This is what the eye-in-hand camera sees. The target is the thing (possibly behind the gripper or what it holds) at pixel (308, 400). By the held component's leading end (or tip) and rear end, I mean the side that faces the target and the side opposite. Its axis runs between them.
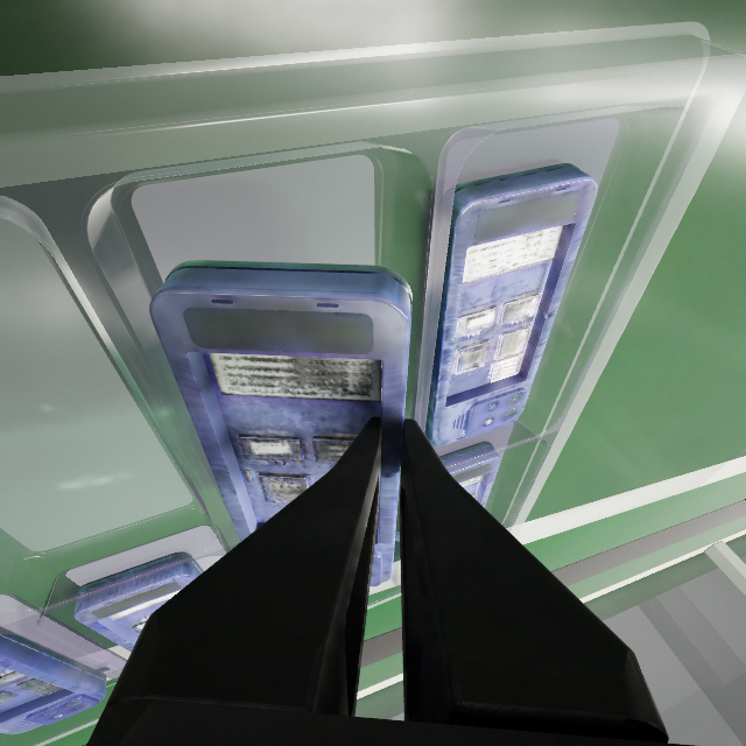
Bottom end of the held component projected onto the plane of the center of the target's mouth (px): (305, 399)
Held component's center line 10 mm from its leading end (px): (319, 476)
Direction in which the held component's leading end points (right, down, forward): [0.06, -0.66, 0.75]

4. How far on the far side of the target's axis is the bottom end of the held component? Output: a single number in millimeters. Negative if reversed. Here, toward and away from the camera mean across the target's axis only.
-1.0

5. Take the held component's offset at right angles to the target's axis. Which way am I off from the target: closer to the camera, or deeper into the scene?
Closer to the camera.

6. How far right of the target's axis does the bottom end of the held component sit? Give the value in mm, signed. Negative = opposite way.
-0.9

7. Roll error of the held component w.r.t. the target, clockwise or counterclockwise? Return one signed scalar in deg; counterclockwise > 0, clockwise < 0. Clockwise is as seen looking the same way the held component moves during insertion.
-1.3

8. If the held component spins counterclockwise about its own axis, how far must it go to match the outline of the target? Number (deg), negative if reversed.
+1.3

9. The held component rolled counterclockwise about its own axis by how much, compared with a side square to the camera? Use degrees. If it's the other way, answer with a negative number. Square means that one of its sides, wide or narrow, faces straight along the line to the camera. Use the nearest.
+10.5
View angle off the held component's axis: 52.0 deg

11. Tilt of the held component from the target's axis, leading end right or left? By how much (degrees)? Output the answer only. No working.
Right, 23.5 deg
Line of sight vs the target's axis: 48.4 deg
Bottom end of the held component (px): (323, 449)

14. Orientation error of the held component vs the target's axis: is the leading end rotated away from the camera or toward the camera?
Away
